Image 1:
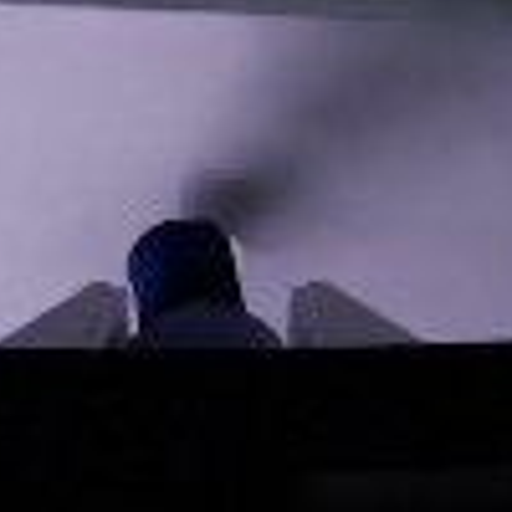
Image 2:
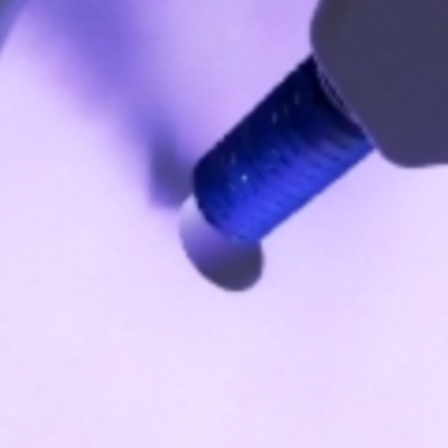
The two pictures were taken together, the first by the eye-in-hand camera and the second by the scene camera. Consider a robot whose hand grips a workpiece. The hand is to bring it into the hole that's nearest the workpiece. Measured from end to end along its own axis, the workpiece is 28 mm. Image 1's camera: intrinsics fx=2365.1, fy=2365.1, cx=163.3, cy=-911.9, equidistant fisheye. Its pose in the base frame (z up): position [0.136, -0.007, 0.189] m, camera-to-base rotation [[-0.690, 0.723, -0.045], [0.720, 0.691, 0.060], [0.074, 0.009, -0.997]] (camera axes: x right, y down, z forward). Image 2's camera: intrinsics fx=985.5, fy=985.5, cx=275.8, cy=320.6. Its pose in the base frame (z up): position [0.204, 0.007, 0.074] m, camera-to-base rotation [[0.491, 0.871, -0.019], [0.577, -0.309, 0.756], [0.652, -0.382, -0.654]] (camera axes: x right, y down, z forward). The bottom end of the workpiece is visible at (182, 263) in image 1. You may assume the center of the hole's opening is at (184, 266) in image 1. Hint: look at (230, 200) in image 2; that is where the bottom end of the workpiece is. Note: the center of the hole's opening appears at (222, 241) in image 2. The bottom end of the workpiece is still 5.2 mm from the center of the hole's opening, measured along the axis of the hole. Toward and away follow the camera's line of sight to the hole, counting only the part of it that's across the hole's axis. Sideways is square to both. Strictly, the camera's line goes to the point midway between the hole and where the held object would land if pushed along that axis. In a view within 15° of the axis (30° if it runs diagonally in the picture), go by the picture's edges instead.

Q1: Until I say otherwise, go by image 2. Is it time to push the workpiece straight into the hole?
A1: No. Tilt the workpiece's rear end 3° down in the image and 3° farther from the camera, pivoting on its leading end. Move the workpiece 2.3 mm down in the image and 2.3 mm farther from the camera. Then guide it straight in.
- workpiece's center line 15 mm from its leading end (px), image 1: (197, 348)
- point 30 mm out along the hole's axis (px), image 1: (221, 470)
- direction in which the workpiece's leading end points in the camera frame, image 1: [-0.07, 0.07, 1.00]
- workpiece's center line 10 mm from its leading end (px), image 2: (309, 131)
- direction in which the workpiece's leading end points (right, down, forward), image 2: [-0.59, 0.40, 0.69]
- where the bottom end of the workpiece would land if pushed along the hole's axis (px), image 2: (191, 229)
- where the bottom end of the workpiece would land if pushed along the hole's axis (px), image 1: (176, 232)

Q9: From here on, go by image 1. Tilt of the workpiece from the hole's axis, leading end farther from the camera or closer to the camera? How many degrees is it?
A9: farther, 4°

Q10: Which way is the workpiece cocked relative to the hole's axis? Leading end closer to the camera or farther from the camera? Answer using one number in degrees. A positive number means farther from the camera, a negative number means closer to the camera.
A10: 4

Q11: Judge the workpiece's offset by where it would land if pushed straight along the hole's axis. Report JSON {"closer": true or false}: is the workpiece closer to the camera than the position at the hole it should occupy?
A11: {"closer": true}

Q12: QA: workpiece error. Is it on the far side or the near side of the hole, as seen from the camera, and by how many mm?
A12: Near side, 3.3 mm
